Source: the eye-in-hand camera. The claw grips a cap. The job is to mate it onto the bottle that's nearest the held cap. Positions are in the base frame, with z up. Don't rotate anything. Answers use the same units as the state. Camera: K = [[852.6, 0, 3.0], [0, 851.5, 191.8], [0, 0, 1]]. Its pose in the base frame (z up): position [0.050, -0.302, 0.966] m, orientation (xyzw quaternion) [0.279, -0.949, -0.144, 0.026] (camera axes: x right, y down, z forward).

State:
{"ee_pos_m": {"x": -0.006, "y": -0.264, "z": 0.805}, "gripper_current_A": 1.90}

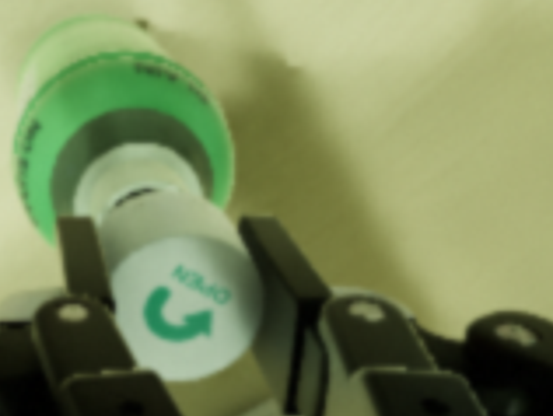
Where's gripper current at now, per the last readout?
1.90 A
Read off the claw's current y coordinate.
-0.264
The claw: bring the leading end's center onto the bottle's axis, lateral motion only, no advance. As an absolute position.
{"x": -0.009, "y": -0.262, "z": 0.805}
